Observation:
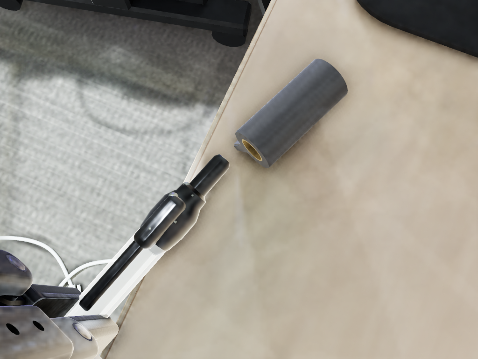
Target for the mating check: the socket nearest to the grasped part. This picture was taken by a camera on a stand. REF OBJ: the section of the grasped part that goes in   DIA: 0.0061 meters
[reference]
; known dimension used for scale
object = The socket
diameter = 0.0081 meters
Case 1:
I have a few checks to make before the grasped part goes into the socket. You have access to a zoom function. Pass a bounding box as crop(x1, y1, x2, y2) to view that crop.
crop(120, 60, 280, 220)
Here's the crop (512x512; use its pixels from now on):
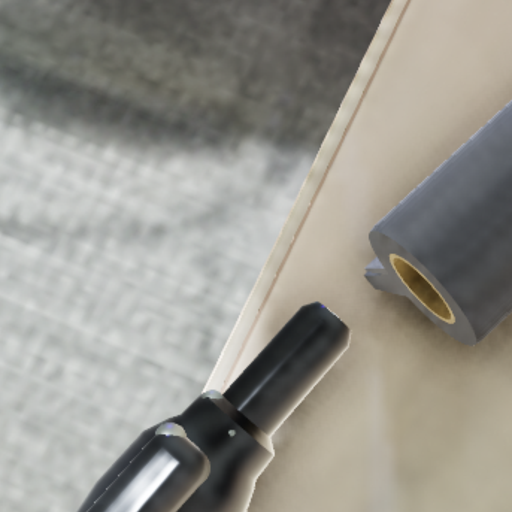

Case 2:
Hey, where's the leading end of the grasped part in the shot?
(335, 314)

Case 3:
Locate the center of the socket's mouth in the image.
(421, 288)

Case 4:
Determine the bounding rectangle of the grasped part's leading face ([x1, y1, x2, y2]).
[312, 294, 359, 335]

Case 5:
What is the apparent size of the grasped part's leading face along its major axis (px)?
62

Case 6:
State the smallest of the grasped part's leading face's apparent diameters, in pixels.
4

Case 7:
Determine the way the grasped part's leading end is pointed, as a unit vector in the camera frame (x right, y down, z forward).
[0.66, -0.75, 0.05]

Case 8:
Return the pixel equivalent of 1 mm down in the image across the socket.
10.1

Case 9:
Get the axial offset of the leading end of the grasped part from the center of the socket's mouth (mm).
8.4

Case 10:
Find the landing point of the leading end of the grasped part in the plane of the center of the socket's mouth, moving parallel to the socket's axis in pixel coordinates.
(398, 256)

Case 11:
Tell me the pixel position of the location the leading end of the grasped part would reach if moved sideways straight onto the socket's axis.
(360, 346)

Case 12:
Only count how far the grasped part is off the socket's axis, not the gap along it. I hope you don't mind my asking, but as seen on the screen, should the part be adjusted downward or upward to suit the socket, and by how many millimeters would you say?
Downward, 3.9 mm

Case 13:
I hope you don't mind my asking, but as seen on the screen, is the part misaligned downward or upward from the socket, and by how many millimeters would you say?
Upward, 3.9 mm

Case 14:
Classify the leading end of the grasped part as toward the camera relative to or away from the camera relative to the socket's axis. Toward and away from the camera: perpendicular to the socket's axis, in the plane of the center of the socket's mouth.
Toward

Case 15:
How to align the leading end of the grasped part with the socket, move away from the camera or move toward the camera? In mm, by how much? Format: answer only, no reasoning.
2.2 mm away

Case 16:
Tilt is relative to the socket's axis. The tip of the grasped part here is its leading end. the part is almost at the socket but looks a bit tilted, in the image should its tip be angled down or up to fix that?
its tip should be angled down.

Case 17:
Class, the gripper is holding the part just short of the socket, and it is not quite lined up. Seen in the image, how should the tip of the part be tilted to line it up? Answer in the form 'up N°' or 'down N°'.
down 6°

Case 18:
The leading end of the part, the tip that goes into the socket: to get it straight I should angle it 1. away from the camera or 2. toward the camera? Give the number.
1
